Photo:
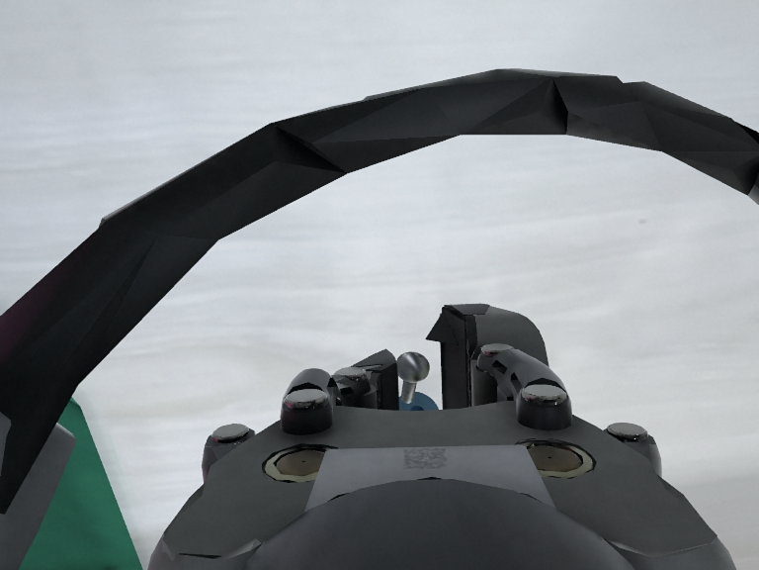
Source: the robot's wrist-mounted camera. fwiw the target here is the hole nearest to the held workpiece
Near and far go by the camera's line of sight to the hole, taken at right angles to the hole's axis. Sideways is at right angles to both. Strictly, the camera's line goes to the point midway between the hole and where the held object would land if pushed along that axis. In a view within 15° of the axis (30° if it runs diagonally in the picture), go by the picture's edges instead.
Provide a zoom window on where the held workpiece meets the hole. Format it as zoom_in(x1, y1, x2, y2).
zoom_in(350, 330, 460, 440)
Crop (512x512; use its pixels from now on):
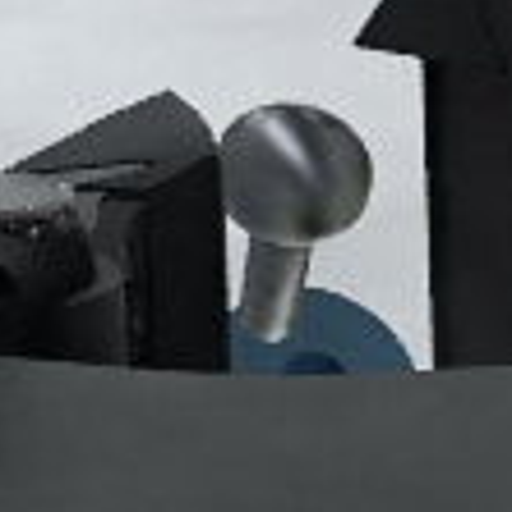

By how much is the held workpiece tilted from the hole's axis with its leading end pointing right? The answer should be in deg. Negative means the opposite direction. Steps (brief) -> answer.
Leading end at [267, 318]
20 mm back along its center line: [291, 177]
If it were straight, that would be at [351, 190]
The difference has a component of 56.9 px left
At about 13.92 px/mm, that's 56.9 / 13.92 = 4.1 mm
Its back end leans asin(4.1 / 20) = 12° that way, so its leading end points right
Answer: 12

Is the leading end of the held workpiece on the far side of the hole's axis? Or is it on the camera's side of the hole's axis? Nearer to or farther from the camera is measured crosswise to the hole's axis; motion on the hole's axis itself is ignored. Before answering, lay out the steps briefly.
Leading end at [267, 318], hole at [317, 386]
Gap along the axis ≈ 14.8 mm
Pushed straight in, it lands at [213, 402]
Its miss has a component of 73.5 px towards the camera
Scale that way ≈ 10.21 px/mm
Offset = 73.5 / 10.21 = 7.2 mm
Answer: Camera's side

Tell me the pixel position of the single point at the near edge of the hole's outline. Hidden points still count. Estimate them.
[299, 413]

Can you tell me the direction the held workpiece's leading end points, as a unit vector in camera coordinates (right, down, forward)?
[-0.05, 0.68, 0.74]
